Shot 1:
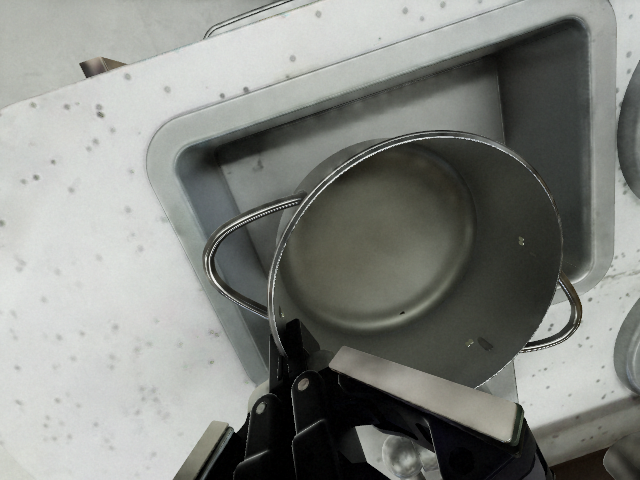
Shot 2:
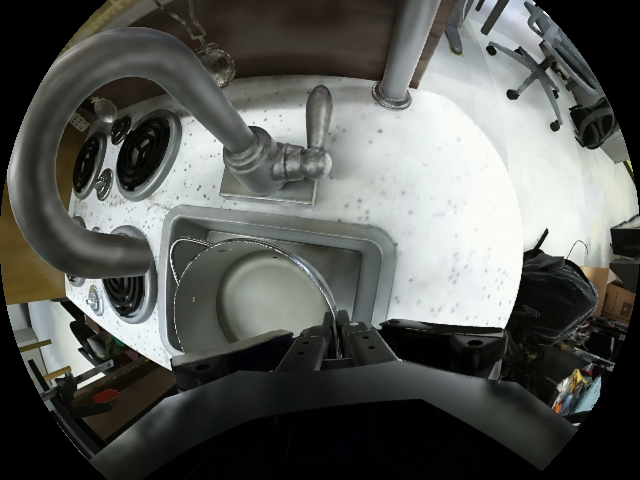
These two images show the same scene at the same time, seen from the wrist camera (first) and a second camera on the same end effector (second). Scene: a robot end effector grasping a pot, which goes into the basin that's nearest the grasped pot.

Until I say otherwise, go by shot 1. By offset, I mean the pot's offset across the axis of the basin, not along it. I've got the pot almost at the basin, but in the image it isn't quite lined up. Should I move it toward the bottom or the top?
top
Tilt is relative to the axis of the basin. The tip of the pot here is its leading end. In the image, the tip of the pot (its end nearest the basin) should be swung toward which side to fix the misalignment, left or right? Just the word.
right
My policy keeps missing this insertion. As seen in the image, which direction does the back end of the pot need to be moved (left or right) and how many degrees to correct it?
Left, 3 degrees
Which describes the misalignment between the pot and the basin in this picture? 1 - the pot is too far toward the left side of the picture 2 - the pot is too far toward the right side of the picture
1
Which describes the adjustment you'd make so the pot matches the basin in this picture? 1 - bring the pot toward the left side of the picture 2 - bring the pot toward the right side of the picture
2
